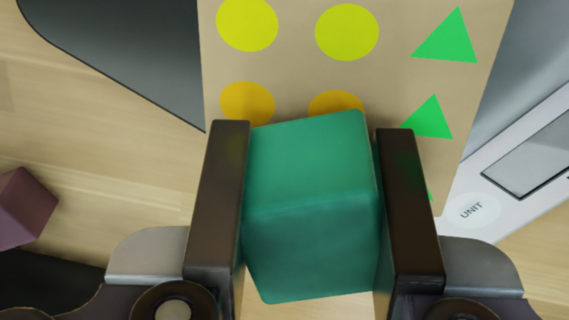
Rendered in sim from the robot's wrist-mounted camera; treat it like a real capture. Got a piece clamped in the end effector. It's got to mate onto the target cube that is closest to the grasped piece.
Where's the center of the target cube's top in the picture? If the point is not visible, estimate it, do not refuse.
(336, 113)
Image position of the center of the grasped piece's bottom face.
(311, 164)
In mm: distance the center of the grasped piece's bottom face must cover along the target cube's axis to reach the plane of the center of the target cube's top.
5.3 mm
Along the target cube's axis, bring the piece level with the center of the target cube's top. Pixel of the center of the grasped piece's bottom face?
(313, 147)
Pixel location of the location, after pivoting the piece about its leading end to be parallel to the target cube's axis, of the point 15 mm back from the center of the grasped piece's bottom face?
(305, 216)
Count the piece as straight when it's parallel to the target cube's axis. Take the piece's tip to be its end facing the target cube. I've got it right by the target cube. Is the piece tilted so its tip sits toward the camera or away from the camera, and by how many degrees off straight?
Tip away from the camera, 2°
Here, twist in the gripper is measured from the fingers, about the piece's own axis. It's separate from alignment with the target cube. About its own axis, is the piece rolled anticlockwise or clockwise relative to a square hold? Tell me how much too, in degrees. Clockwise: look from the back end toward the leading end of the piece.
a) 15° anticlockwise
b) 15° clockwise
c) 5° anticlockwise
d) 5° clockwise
a
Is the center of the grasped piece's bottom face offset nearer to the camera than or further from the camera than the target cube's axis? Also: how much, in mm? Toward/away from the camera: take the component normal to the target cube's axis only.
9.8 mm further
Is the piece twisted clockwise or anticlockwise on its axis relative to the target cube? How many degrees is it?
17° anticlockwise
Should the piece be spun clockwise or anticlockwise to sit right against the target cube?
clockwise
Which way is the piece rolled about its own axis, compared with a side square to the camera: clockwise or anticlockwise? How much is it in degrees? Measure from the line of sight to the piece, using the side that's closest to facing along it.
11° anticlockwise
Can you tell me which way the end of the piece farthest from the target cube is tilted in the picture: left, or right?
Right
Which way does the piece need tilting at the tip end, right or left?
Right
